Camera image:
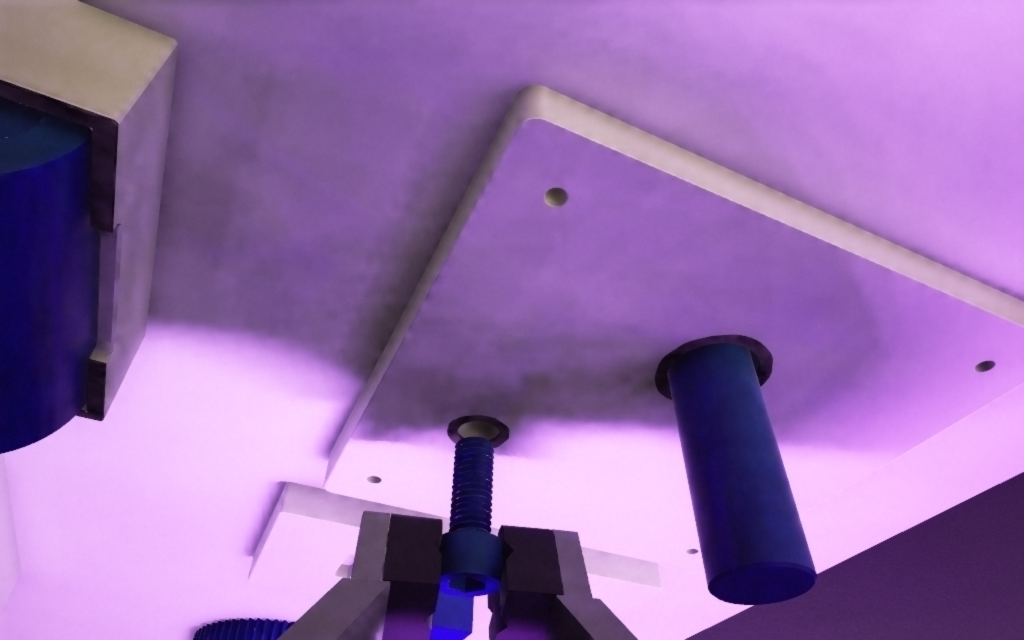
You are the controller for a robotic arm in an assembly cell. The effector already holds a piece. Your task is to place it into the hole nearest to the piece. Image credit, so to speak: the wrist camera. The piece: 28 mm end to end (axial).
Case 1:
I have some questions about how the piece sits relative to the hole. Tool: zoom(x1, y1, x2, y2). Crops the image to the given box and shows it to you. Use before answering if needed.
zoom(370, 360, 590, 580)
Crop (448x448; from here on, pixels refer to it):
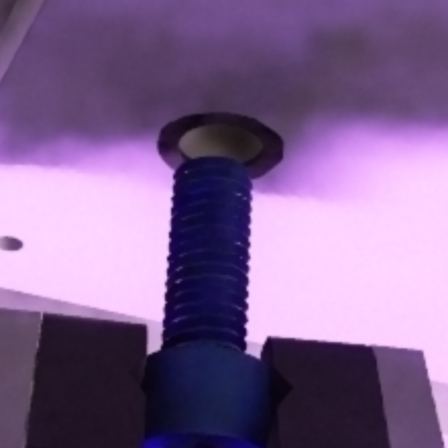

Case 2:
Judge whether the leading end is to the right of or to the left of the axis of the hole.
Left

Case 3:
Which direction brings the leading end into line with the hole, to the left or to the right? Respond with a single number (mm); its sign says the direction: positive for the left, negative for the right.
-0.6

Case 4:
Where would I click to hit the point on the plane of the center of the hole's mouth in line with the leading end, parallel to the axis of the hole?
(215, 140)

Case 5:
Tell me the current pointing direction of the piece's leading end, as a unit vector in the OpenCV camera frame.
[0.01, -0.76, 0.65]

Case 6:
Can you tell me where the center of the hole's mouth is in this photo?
(220, 148)

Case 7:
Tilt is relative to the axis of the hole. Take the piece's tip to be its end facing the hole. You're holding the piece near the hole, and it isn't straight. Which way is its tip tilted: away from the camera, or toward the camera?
toward

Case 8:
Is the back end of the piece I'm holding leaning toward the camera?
No.

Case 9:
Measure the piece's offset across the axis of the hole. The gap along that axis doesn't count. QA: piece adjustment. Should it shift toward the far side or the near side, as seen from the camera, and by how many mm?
Far side, 1.5 mm

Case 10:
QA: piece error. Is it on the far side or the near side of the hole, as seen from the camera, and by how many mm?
Near side, 1.5 mm

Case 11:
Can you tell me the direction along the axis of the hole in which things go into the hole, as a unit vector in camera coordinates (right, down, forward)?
[0.01, -0.74, 0.68]

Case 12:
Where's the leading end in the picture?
(213, 176)

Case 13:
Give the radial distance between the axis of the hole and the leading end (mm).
1.7
